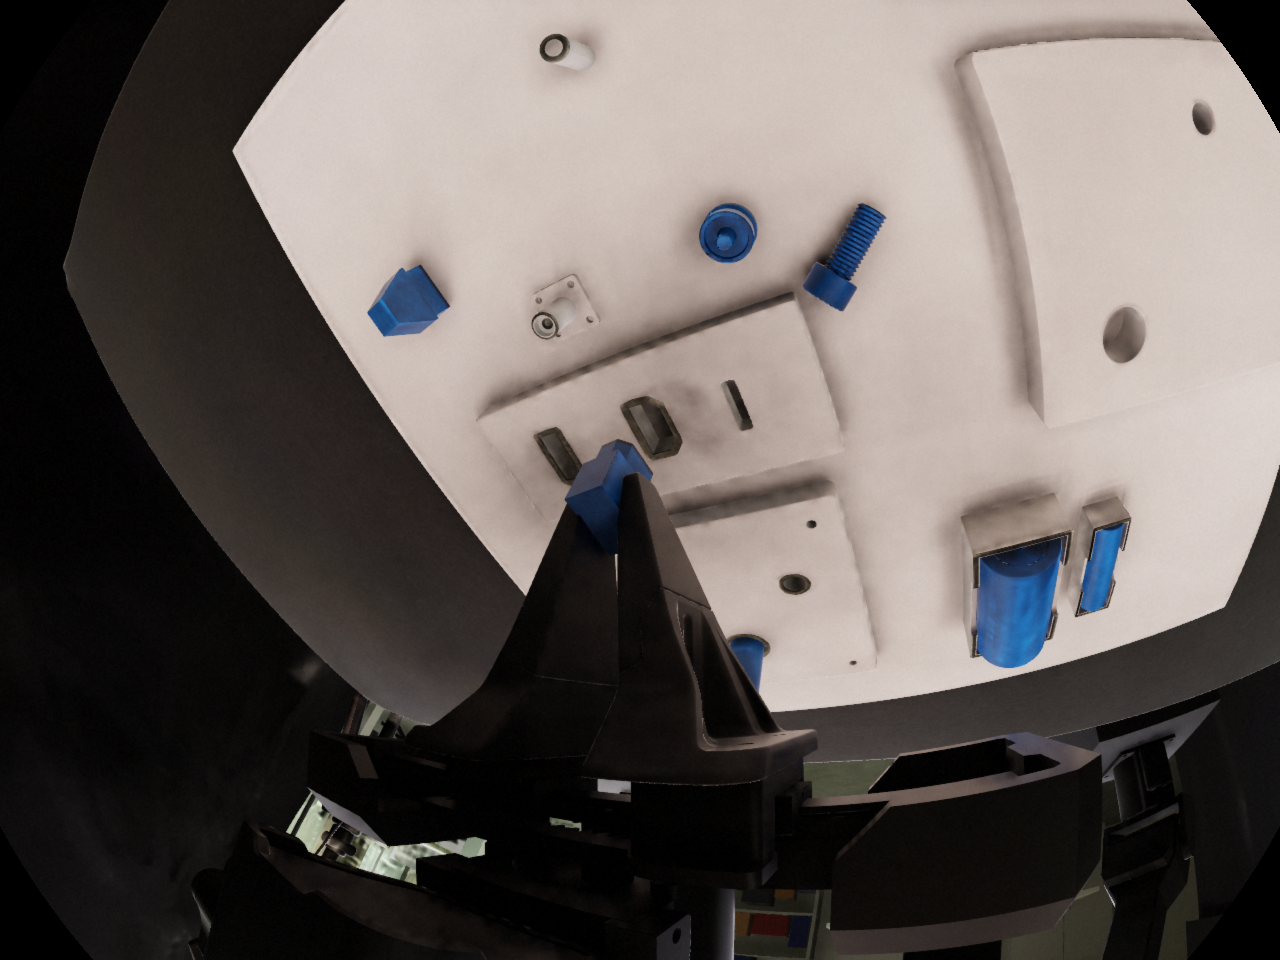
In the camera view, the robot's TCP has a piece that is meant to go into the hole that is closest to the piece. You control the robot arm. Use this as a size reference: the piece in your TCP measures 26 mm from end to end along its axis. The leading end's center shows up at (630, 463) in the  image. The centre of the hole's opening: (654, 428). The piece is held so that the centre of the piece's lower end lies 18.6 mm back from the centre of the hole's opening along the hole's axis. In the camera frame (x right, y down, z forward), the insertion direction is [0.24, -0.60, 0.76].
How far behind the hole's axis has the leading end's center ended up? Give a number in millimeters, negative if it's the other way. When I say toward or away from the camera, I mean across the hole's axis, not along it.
1.8
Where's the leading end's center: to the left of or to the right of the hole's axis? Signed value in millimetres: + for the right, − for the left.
-2.1
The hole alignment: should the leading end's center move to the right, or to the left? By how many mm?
right, 2.1 mm
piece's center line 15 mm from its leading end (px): (616, 496)
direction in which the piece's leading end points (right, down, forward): [0.23, -0.60, 0.76]
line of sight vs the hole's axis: 34°
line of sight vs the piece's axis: 39°
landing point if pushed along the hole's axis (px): (646, 429)
